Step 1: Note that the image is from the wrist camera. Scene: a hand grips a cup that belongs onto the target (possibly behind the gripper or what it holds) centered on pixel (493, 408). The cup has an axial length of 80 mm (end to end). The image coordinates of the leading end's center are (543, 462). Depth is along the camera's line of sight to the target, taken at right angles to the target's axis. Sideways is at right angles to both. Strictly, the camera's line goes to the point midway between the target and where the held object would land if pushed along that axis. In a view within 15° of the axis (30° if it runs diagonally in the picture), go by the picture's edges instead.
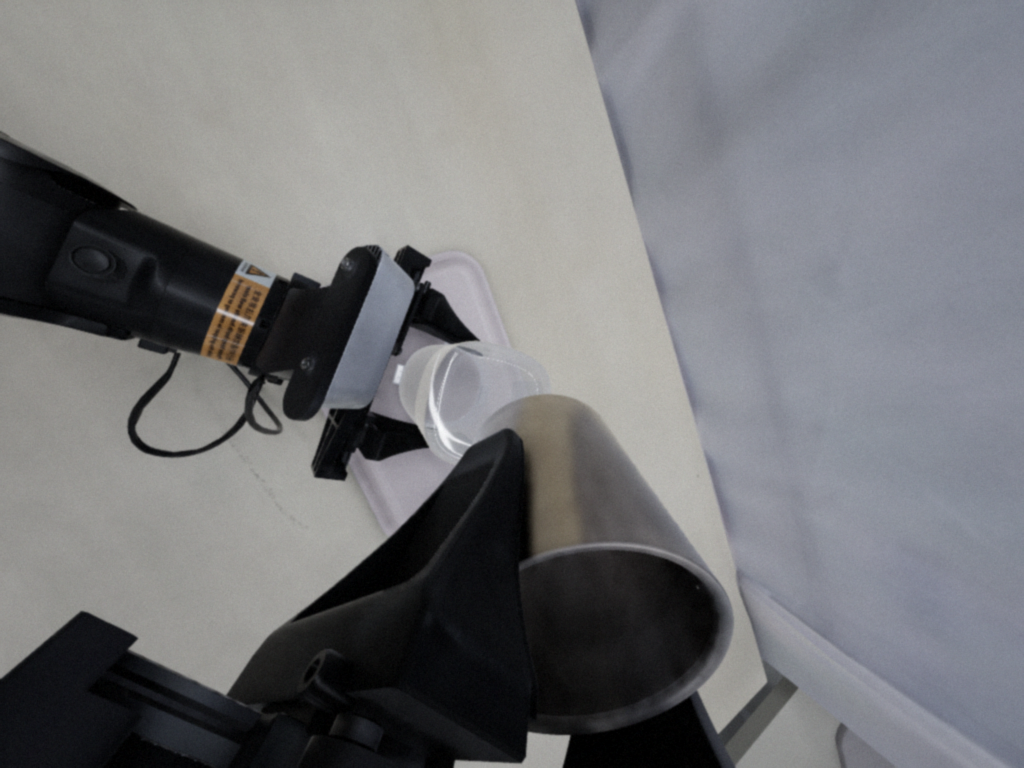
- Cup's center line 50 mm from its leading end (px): (564, 551)
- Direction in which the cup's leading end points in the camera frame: [-0.05, -0.35, 0.93]
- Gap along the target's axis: 20 mm
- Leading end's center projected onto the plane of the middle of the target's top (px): (526, 451)
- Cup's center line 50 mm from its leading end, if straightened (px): (611, 506)
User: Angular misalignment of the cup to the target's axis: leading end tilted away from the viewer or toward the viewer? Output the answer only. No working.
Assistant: Away
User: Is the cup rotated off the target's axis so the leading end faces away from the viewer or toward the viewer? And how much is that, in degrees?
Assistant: Away, 6°
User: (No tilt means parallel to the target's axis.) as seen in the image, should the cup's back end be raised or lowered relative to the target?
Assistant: it should be raised.
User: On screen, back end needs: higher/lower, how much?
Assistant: Higher, 23°
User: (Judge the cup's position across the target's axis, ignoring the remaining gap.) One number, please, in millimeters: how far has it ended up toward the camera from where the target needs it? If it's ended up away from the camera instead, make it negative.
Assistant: -28 mm
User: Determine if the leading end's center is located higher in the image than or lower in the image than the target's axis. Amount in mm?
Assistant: Lower, 11 mm
